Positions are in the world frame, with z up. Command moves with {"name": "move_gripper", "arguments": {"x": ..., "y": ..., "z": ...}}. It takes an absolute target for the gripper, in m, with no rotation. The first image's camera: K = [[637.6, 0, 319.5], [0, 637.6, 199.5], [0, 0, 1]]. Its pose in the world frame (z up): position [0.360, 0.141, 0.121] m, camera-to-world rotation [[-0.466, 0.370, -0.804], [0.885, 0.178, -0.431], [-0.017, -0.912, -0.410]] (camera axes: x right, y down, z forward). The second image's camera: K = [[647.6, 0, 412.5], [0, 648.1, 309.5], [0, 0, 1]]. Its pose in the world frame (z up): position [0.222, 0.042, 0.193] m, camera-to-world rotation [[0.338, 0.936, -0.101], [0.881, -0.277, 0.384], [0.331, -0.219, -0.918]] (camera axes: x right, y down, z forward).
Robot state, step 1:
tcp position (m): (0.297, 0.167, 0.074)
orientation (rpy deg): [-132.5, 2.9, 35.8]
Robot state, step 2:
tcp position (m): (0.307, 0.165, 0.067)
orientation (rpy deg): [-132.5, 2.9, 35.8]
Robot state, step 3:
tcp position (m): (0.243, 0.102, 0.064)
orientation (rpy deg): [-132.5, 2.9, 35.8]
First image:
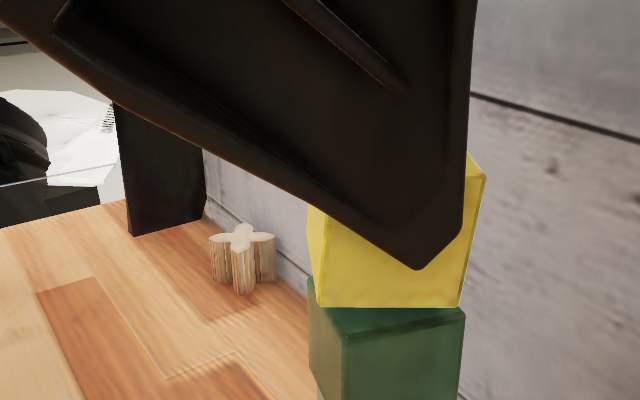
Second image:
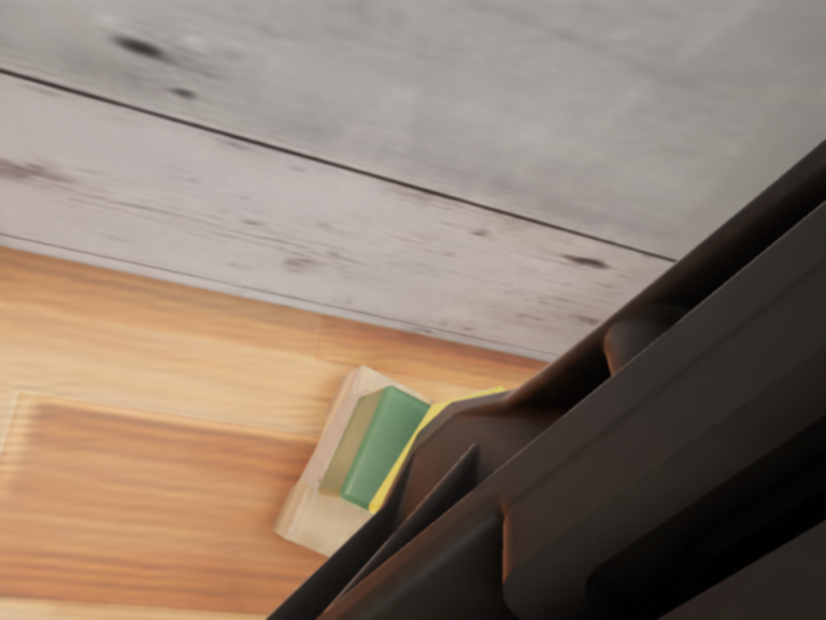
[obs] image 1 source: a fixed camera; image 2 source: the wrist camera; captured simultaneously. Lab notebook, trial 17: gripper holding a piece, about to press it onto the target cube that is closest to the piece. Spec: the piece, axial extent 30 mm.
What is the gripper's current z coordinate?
0.064 m
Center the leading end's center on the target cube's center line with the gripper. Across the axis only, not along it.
{"name": "move_gripper", "arguments": {"x": 0.236, "y": 0.101, "z": 0.064}}
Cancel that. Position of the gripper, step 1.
(0.297, 0.167, 0.074)
